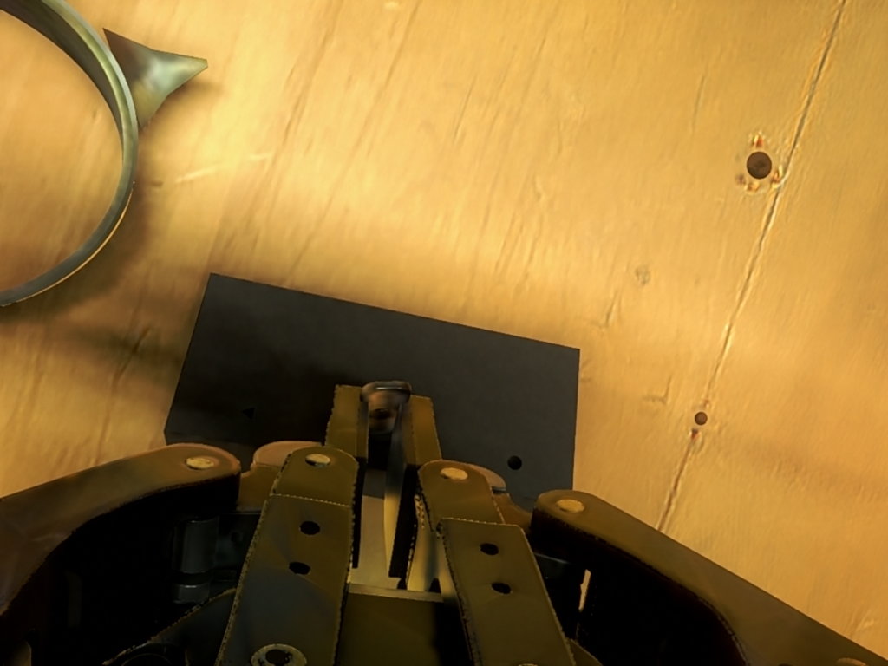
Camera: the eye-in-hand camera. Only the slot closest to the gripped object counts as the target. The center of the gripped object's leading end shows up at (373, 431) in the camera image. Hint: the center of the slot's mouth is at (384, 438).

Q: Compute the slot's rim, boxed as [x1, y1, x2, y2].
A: [357, 426, 410, 450]

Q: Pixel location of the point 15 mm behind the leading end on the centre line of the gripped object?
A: (382, 405)

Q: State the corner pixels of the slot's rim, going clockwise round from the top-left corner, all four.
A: (360, 426), (410, 435), (408, 450), (357, 440)

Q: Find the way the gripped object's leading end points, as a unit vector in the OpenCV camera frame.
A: [-0.19, 0.45, 0.87]

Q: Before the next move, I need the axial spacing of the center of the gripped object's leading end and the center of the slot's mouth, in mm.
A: 2

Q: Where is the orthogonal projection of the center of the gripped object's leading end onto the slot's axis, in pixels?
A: (385, 434)

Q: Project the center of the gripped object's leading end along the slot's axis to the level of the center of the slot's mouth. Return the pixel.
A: (372, 434)

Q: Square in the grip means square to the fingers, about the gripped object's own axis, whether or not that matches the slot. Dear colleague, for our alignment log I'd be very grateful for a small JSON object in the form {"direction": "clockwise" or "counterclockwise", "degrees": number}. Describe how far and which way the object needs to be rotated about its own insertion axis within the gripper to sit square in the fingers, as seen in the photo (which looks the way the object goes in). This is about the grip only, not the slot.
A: {"direction": "clockwise", "degrees": 10}

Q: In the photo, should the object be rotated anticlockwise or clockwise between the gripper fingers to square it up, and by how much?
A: It should be rotated 10° clockwise between the fingers.

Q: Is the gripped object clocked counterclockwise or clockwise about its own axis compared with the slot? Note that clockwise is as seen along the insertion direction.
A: counterclockwise

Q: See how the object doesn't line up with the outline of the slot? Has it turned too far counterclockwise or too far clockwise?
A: counterclockwise

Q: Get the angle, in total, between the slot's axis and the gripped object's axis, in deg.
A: 0
